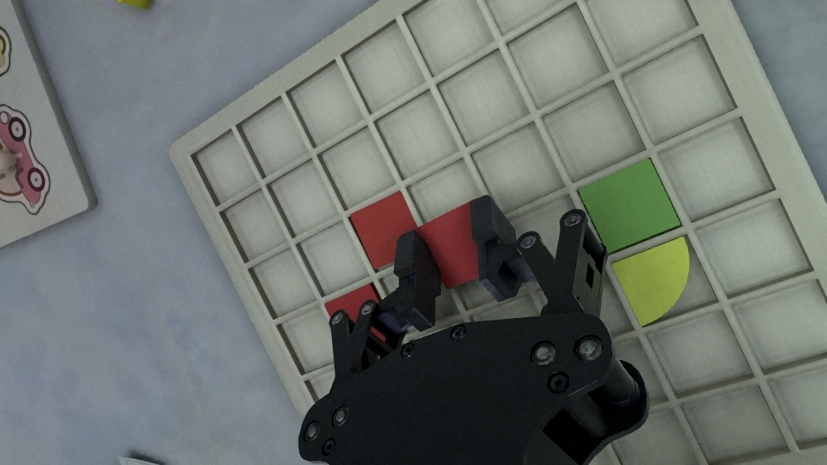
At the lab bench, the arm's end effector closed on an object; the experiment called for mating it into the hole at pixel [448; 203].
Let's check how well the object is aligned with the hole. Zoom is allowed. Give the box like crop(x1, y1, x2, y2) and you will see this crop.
crop(360, 150, 590, 380)
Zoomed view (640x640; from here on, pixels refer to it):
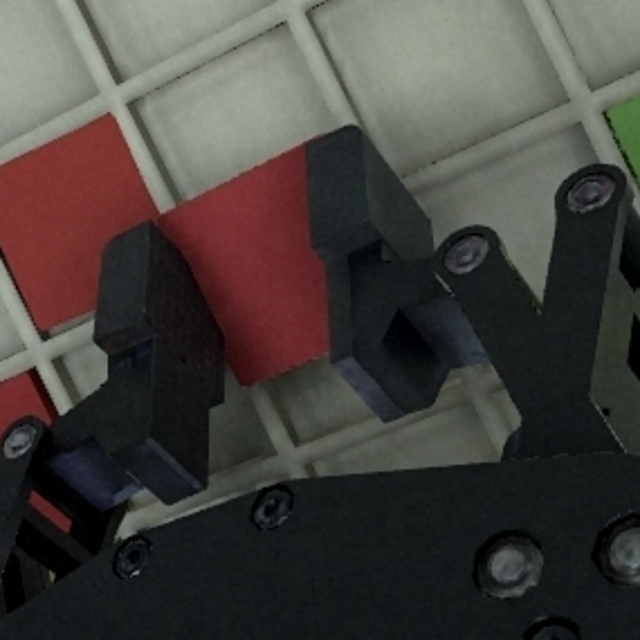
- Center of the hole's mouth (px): (245, 147)
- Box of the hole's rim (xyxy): [124, 19, 371, 269]
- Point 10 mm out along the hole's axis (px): (227, 156)
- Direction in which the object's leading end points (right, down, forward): [0.37, -0.22, 0.91]
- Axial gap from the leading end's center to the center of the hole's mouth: 1.47 cm
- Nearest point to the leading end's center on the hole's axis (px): (218, 161)
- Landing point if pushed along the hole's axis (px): (309, 238)
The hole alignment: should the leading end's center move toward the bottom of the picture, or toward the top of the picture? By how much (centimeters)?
Up, 1.26 cm
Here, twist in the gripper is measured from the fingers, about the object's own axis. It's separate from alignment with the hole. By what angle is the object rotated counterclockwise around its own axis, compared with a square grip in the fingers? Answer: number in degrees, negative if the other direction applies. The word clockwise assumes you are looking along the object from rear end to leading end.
1
